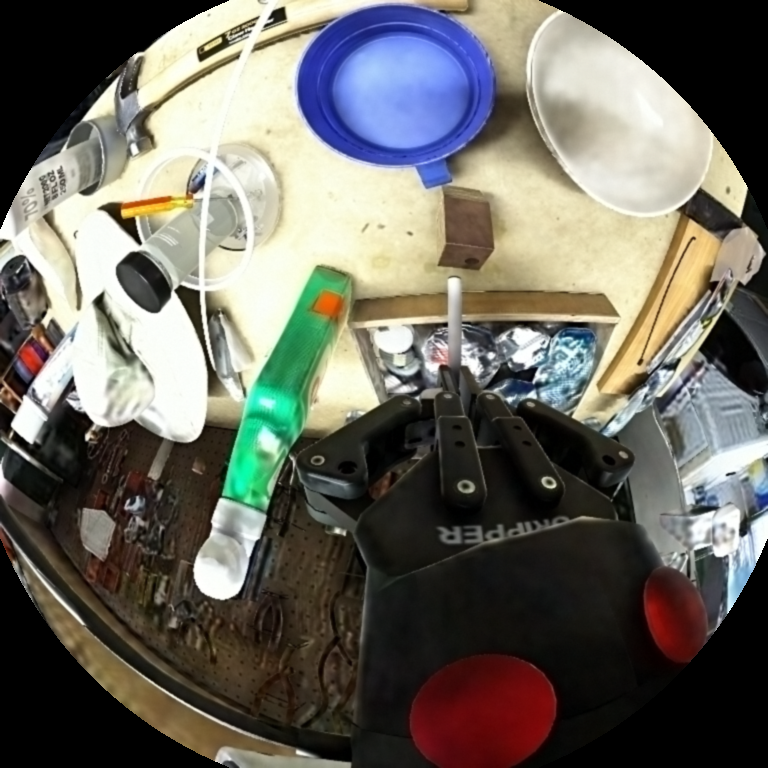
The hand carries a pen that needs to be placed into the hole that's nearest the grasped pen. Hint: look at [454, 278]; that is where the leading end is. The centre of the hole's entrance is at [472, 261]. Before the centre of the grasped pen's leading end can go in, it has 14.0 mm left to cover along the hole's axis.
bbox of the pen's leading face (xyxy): [447, 275, 461, 280]
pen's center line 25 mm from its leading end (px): [454, 318]
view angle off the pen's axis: 69°
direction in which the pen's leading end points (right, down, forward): [0.03, -1.00, -0.02]
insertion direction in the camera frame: [0.05, -1.00, 0.02]
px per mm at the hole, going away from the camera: 0.7
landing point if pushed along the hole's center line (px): [453, 257]
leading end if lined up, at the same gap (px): [472, 281]
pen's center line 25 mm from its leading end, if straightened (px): [454, 317]
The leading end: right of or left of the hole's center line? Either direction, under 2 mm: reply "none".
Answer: left
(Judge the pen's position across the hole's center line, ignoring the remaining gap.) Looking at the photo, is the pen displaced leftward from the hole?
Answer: Yes
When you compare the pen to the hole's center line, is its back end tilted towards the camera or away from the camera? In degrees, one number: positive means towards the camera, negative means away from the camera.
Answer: -2
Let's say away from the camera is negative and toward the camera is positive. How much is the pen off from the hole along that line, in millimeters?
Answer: +5.3 mm
